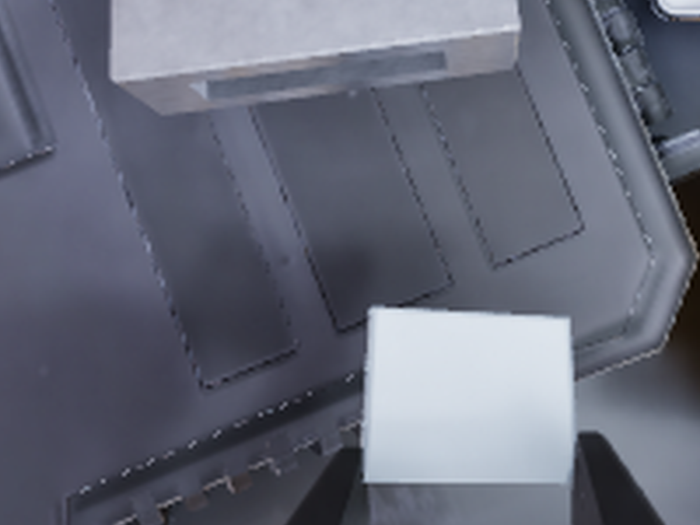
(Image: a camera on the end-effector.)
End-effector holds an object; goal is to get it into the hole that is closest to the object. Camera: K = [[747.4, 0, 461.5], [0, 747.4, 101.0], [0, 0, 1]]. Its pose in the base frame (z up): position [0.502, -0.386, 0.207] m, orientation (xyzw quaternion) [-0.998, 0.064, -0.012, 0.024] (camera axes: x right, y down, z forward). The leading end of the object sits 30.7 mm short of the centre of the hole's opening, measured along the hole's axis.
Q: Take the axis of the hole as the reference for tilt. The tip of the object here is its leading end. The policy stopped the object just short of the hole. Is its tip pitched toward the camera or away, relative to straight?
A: Its tip is pitched away from the camera.
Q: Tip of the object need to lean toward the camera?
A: Yes
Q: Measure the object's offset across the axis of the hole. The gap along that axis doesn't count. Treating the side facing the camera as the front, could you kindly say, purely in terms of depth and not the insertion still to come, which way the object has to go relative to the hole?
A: Toward the front
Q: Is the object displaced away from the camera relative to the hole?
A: Yes
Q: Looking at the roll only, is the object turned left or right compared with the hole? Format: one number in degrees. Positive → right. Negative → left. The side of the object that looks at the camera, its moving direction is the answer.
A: +16
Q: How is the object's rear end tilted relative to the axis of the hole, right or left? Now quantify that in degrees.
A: 8° left
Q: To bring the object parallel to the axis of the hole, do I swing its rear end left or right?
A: Right
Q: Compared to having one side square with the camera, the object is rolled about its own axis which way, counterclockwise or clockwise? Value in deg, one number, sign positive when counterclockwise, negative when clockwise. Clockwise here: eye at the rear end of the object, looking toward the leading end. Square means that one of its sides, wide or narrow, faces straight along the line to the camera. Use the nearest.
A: -15
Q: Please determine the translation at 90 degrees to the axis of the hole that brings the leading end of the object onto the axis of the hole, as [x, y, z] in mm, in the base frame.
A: [-14.9, 4.2, 15.9]
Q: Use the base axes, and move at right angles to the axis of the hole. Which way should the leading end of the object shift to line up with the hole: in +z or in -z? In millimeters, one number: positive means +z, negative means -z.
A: +15.9
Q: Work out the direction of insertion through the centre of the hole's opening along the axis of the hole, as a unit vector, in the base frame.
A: [0.00, 0.97, -0.26]
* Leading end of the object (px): (471, 314)
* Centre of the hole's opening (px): (322, 76)
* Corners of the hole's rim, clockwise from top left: (188, 84), (445, 50), (447, 68), (207, 100)
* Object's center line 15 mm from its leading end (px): (471, 435)
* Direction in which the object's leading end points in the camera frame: [0.01, -0.90, 0.44]
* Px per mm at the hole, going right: 8.0
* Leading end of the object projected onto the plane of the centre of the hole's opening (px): (443, 100)
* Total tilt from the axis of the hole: 12°
